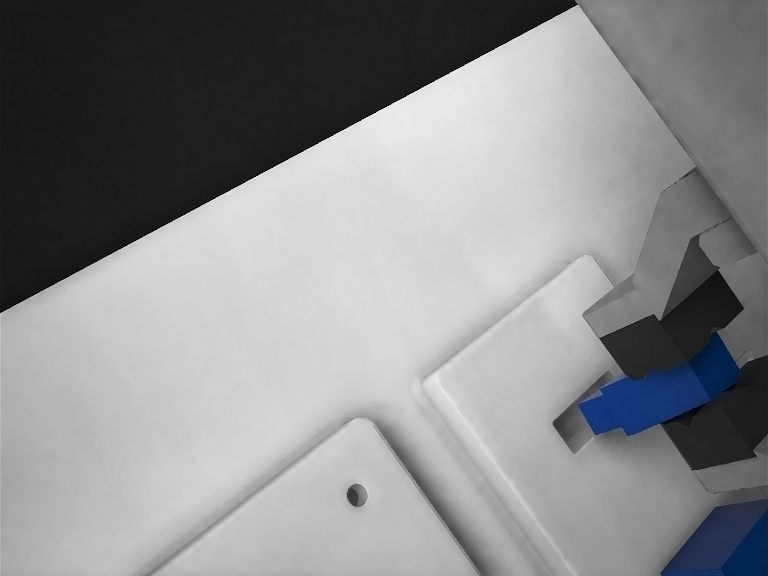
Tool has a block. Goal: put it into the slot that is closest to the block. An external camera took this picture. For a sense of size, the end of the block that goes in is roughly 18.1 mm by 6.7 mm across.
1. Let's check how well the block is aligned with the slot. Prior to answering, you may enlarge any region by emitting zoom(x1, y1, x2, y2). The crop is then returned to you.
zoom(500, 250, 750, 500)
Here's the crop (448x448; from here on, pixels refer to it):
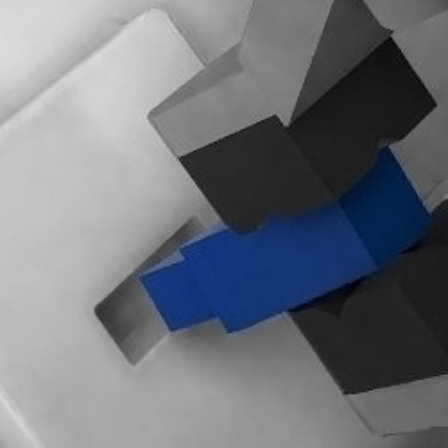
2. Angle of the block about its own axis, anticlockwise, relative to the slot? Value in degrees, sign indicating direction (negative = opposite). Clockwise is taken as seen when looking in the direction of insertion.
-7.3
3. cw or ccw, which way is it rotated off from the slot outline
cw
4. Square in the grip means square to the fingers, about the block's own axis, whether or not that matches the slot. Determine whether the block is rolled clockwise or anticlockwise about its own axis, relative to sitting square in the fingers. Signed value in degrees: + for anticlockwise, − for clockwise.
-6.3
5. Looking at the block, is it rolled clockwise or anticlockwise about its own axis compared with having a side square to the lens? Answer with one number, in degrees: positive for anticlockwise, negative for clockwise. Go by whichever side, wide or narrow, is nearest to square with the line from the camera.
11.4
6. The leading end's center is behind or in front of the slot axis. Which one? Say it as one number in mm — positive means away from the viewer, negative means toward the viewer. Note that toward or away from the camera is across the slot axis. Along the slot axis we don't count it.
1
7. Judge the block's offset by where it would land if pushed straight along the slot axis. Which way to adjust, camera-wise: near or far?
Near.
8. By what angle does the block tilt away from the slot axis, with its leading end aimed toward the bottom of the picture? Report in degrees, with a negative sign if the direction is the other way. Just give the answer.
0.4
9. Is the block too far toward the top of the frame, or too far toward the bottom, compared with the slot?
Too far toward the top
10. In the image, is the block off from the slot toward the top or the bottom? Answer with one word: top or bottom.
top
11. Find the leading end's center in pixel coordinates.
(209, 266)
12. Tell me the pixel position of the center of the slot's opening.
(166, 288)
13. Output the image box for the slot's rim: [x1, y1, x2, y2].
[92, 213, 235, 367]
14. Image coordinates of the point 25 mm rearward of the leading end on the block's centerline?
(376, 207)
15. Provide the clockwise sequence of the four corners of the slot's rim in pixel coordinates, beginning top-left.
(92, 309), (196, 213), (235, 267), (134, 367)
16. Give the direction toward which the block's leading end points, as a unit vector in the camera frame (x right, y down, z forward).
[-0.41, 0.33, 0.85]
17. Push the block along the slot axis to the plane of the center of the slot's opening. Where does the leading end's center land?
(173, 279)
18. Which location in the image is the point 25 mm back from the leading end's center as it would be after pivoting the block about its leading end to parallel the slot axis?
(377, 209)
